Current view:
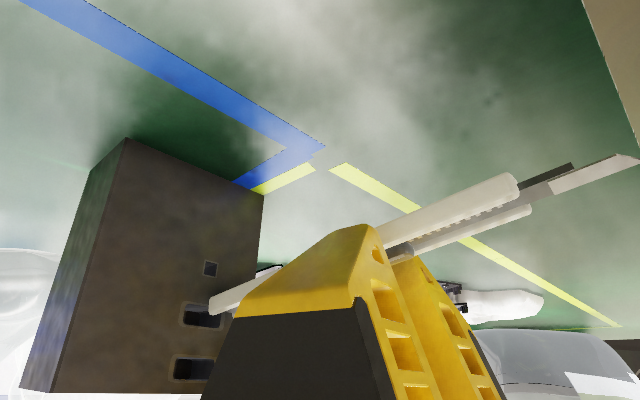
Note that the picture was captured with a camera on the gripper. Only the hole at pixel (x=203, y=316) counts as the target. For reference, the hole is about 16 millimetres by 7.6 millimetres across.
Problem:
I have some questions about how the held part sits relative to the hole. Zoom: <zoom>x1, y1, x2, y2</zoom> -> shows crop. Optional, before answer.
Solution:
<zoom>160, 240, 290, 370</zoom>
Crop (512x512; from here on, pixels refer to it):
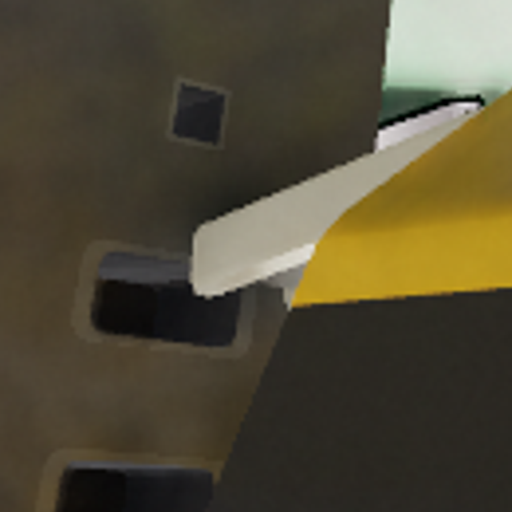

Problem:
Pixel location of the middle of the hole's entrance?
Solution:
[169, 300]

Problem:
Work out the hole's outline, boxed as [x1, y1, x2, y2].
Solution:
[87, 248, 244, 350]

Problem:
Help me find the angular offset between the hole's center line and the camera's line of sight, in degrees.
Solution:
30°

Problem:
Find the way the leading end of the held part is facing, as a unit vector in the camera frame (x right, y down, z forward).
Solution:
[-0.77, 0.39, 0.50]

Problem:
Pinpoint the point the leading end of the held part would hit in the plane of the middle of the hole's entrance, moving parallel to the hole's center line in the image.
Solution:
[236, 275]

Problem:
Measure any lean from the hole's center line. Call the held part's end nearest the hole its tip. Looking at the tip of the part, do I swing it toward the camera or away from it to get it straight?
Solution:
Away

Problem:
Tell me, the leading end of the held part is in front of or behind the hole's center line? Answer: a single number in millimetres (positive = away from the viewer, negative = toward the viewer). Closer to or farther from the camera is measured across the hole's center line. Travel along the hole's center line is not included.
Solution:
7.8

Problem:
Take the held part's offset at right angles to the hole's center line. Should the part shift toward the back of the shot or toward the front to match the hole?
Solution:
Toward the front

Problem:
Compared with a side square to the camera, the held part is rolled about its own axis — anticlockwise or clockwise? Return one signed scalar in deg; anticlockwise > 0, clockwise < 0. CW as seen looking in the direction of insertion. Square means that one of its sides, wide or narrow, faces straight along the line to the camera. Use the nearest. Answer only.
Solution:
-26

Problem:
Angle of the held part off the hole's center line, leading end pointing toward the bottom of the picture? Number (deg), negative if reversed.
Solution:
8
